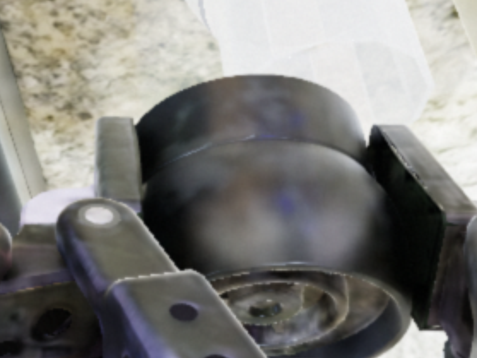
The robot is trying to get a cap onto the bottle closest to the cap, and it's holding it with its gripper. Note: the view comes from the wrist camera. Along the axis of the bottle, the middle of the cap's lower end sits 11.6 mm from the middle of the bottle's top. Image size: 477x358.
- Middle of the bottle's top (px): (329, 102)
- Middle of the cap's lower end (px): (241, 150)
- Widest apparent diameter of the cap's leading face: 239 px
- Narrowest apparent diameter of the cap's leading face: 139 px
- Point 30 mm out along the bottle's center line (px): (360, 227)
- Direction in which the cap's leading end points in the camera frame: [0.01, -0.76, 0.65]
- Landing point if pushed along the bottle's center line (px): (234, 105)
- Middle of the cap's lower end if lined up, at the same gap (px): (341, 147)
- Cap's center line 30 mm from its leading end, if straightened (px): (262, 286)

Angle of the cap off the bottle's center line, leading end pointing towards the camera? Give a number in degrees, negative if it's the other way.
-1
